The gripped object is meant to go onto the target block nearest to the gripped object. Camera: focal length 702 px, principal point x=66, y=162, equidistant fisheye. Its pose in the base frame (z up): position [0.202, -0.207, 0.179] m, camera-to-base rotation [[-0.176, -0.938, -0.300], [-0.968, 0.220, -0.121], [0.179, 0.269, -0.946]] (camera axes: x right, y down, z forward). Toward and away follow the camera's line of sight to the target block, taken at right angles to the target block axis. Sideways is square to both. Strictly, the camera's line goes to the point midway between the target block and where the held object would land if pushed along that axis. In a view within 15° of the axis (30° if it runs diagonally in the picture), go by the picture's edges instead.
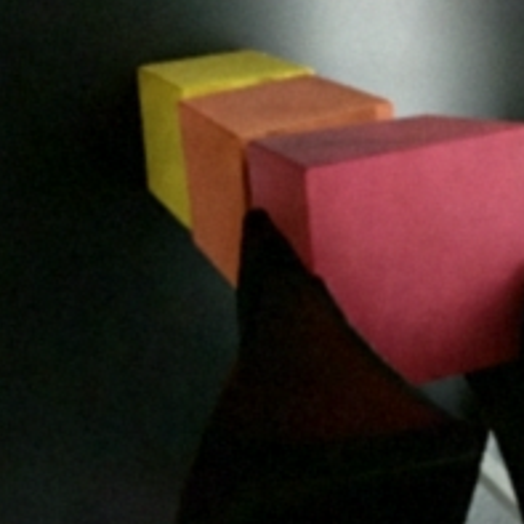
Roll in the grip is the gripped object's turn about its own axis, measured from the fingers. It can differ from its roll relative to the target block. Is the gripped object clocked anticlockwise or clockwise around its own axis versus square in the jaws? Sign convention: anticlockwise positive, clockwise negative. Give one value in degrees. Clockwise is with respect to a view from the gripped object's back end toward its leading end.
5
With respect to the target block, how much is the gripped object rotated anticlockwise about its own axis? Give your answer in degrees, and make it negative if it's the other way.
-3
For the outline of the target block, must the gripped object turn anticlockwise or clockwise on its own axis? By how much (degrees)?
3° anticlockwise
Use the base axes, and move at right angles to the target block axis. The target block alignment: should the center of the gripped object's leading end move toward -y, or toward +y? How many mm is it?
0.4 mm +y
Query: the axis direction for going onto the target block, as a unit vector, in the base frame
[0.00, 0.00, -1.00]
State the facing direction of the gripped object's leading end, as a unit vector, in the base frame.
[-0.18, -0.18, -0.97]
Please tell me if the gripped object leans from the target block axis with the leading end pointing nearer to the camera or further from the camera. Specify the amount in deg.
15° further
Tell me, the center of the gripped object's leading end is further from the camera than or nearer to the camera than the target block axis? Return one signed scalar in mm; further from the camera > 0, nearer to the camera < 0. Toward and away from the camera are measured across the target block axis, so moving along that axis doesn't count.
0.5
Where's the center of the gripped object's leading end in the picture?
x=348, y=219
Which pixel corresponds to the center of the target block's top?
x=326, y=205
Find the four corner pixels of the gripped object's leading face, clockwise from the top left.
x=244, y=138, x=428, y=112, x=435, y=290, x=261, y=324
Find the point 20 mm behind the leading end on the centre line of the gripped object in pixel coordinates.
x=392, y=245
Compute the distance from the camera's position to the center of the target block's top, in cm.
13.8 cm
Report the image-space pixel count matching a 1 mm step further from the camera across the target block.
4.1
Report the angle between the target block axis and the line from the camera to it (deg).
37
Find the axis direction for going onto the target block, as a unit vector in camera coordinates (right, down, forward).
[-0.18, -0.27, 0.95]
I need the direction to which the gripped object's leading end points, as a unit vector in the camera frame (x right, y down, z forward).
[0.03, -0.13, 0.99]
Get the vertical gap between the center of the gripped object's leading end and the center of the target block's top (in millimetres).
7.4
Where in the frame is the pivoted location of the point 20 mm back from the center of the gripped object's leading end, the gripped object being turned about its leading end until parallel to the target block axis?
x=411, y=261
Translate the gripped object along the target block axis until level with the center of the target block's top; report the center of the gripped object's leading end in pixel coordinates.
x=328, y=206
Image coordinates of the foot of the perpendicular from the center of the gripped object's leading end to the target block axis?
x=346, y=218
